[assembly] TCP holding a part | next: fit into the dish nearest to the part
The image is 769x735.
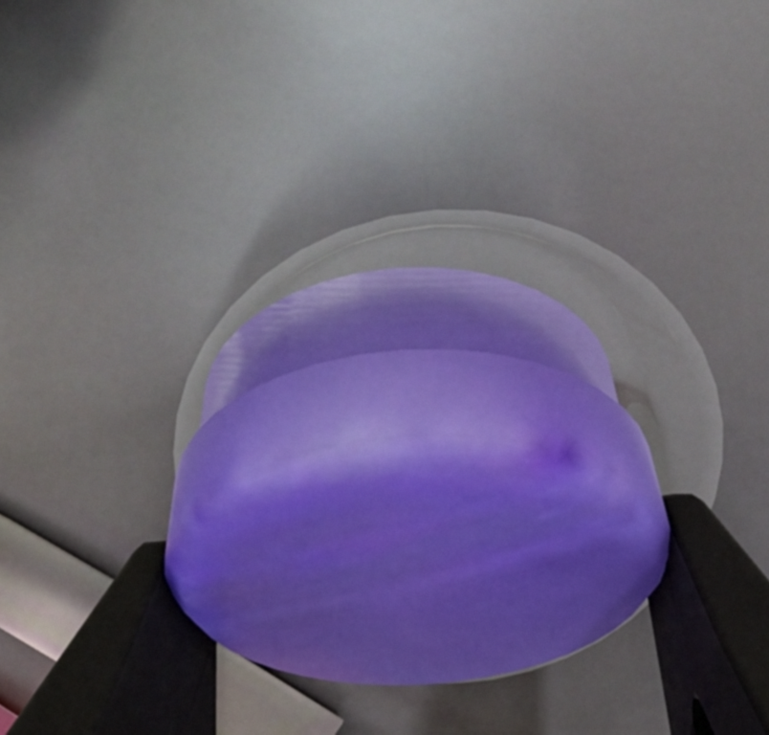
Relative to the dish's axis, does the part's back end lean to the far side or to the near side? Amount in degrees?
25° to the far side
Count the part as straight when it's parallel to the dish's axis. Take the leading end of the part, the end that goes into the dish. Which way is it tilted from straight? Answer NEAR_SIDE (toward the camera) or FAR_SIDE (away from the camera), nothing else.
NEAR_SIDE
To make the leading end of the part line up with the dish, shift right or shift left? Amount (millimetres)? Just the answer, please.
3.4 mm right
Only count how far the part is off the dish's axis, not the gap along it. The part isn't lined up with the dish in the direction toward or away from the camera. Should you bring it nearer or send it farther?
Farther
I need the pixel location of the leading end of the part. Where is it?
[407, 411]
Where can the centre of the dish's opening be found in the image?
[446, 474]
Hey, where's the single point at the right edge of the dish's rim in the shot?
[707, 453]
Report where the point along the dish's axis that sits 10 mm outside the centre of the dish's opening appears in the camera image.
[452, 527]
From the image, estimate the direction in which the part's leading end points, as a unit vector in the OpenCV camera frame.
[-0.02, -0.76, 0.65]
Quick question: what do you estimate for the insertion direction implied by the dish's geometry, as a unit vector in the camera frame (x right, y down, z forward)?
[0.01, -0.42, 0.91]
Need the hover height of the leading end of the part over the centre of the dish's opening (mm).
11.3
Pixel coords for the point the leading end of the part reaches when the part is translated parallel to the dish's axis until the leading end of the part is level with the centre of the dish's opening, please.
[405, 360]
